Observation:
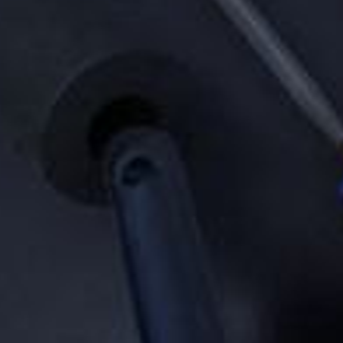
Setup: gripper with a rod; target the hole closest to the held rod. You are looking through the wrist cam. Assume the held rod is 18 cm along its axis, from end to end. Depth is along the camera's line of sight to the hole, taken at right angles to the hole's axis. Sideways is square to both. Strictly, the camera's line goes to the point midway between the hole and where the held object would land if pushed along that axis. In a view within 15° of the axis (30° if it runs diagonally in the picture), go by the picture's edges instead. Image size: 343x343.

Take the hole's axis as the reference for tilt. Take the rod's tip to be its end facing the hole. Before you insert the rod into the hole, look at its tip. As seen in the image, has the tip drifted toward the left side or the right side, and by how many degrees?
The right side, 19.3 degrees
